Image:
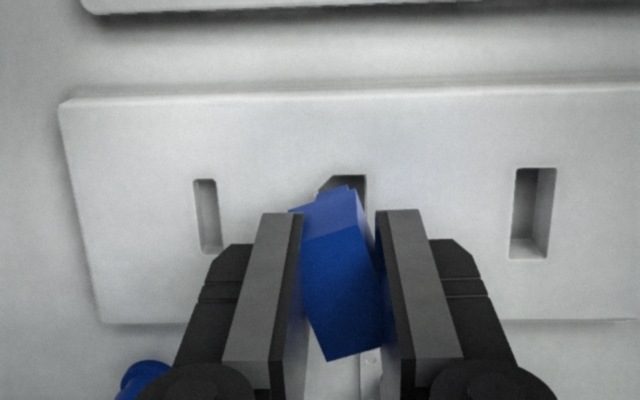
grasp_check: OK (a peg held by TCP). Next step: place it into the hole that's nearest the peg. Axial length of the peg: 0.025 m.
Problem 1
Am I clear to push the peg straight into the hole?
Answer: Yes. It's lined up and straight, so slide it straight in.
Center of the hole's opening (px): (341, 219)
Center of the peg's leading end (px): (341, 228)
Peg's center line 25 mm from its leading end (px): (341, 295)
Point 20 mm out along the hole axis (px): (339, 267)
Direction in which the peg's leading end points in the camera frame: [0.03, -0.36, 0.93]
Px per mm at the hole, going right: 5.0
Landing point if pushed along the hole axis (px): (341, 218)
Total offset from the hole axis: 0 mm
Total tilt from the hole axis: 1°
